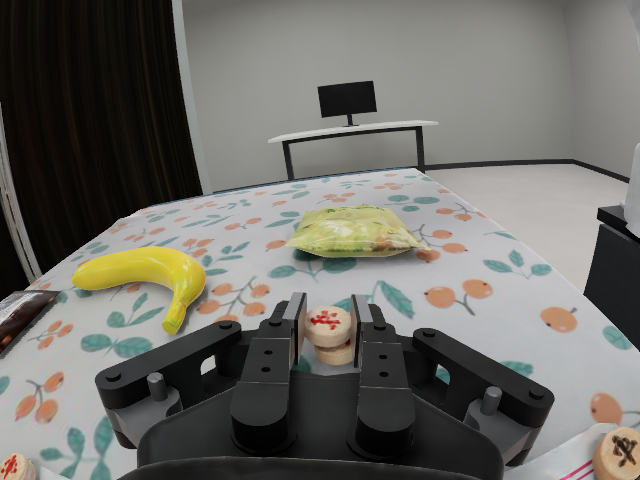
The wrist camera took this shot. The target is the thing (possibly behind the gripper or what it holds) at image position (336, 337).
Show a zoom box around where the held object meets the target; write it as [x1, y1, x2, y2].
[280, 280, 380, 380]
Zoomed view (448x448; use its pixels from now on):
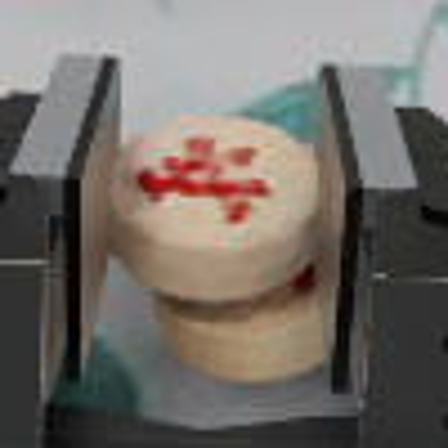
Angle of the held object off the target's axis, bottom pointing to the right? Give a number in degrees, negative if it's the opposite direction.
-9
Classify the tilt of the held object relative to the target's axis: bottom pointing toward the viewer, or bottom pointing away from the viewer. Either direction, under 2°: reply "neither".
neither
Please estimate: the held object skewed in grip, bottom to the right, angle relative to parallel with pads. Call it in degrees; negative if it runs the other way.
0
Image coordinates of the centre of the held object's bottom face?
[213, 236]
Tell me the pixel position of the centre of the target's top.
[253, 258]
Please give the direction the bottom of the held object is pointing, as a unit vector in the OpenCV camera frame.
[-0.01, 0.92, 0.39]
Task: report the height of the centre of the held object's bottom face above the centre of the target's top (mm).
4
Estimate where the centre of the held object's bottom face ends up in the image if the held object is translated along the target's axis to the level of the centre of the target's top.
[217, 262]
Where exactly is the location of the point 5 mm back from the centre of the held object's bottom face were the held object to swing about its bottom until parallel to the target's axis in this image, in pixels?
[207, 203]
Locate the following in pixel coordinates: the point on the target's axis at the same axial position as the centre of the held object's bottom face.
[250, 231]
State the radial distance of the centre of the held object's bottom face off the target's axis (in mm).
4
